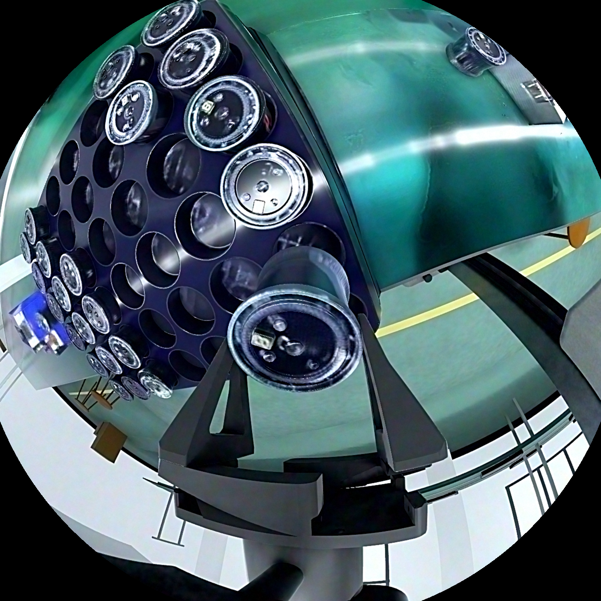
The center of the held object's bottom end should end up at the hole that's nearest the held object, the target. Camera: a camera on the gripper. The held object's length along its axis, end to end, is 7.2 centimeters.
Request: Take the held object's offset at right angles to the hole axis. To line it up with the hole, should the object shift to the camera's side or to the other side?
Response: the camera's side

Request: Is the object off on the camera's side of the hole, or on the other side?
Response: the other side
